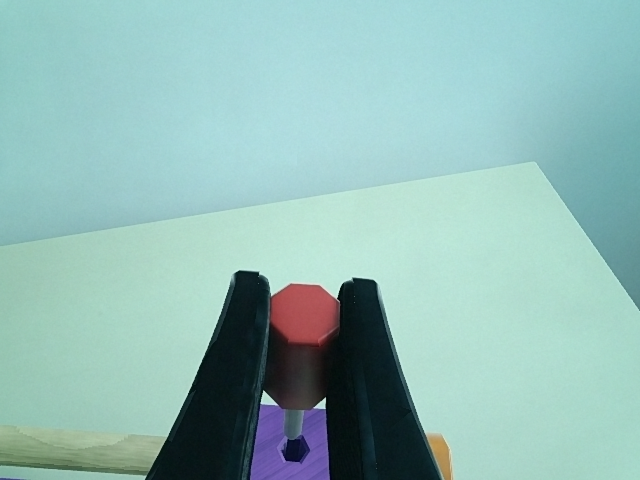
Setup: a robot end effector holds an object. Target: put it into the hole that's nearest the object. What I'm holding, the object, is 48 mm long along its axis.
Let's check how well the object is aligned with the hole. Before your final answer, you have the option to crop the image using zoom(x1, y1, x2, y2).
zoom(190, 310, 360, 480)
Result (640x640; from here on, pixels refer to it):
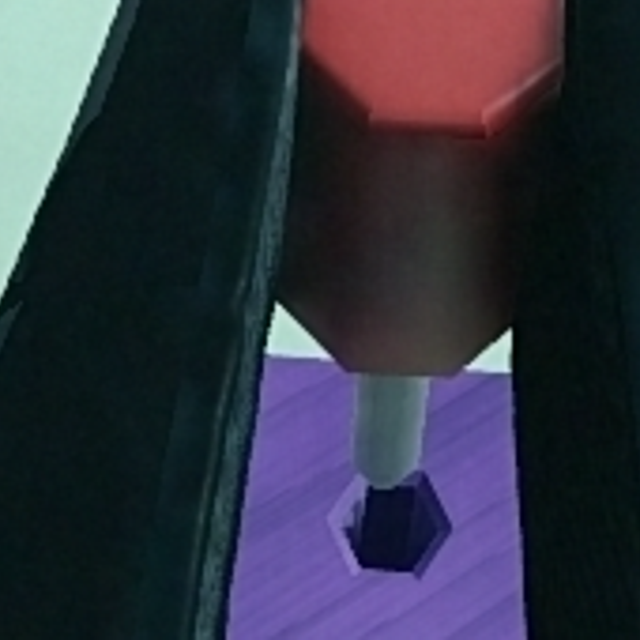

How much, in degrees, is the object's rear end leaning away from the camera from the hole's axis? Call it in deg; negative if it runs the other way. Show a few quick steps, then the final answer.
If it were straight, the object would be seen about 21° from end-on
It's seen about 25° from end-on
Its rear end leans 25 - 21 = 4° away from the camera, so its lower end points towards the camera
So: +4

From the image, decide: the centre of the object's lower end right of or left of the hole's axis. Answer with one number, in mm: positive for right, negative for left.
-0.9

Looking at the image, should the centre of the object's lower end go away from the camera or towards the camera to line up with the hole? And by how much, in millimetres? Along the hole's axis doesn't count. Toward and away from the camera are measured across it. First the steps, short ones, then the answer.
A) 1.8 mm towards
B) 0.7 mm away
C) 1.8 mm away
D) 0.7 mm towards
Lower end at (382, 473), hole at (389, 522)
Gap along the axis ≈ 12.5 mm
Pushed straight in, it lands at (372, 547)
Its miss has a component of 27.2 px towards the camera
Scale that way ≈ 15.43 px/mm
Offset = 27.2 / 15.43 = 1.8 mm
So: C
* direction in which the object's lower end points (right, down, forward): [-0.08, 0.67, 0.73]
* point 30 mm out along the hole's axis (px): (420, 324)
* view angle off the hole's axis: 20°
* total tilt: 4°
